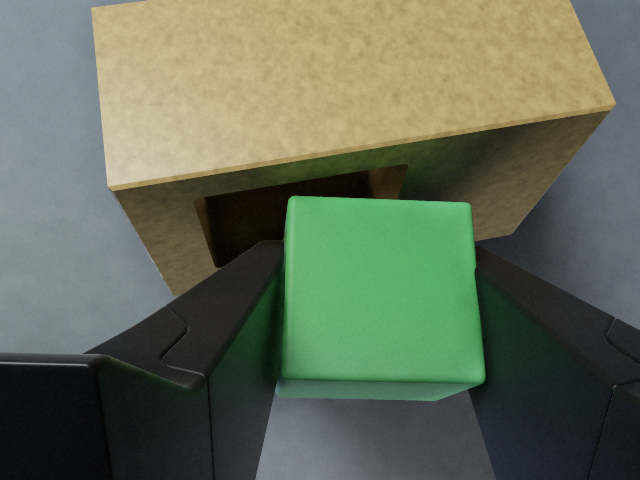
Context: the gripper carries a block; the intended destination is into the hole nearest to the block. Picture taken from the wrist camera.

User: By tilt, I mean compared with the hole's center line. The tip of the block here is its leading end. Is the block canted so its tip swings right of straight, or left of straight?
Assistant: Right
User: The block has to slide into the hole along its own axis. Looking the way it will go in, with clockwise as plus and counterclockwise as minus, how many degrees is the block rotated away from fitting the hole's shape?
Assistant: +3°
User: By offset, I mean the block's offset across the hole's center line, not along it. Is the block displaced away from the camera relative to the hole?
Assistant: No
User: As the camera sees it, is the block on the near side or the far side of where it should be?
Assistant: the near side
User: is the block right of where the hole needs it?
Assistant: yes
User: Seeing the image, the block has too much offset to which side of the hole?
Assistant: The right
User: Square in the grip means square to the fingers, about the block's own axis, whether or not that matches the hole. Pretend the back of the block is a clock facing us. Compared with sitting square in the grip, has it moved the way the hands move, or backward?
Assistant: It has moved the way the hands move, 5°.
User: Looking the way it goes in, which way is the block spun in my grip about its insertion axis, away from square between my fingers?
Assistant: Clockwise
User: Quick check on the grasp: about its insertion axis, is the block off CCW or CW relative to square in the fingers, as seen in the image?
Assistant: CW
